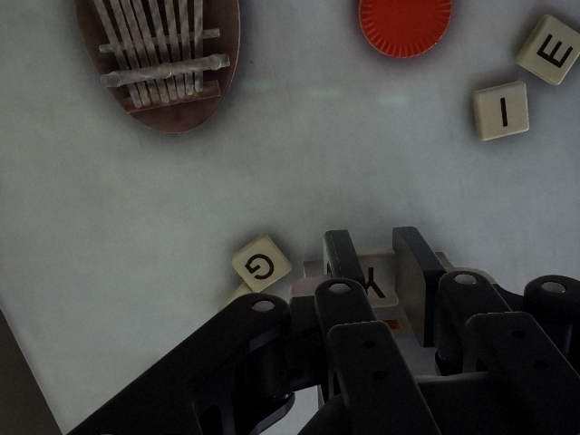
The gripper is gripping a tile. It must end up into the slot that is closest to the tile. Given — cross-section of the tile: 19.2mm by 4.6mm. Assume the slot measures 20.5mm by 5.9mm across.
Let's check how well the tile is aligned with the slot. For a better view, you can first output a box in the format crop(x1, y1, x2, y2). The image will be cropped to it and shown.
crop(310, 240, 450, 380)
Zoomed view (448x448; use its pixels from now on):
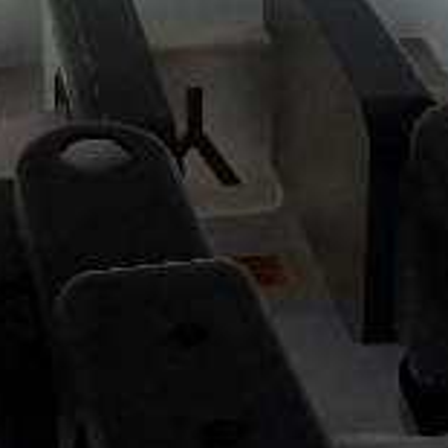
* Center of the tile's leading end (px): [186, 210]
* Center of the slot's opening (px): [183, 275]
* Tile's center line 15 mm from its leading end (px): [187, 77]
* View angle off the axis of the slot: 59 degrees
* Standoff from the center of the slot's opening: 6 mm
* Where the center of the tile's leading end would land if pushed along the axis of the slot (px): [187, 262]
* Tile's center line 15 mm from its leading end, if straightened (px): [184, 75]
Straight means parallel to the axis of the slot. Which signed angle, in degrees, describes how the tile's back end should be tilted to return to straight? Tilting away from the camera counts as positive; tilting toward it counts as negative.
+2°
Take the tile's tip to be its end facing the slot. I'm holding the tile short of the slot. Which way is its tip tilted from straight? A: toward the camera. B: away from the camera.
B
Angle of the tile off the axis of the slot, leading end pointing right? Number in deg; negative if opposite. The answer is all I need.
-1
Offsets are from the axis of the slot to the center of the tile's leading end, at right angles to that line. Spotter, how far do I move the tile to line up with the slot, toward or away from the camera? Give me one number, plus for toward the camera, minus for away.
+3 mm
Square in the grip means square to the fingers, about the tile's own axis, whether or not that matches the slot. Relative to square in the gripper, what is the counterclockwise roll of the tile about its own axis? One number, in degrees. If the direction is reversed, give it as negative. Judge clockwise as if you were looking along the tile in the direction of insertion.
1
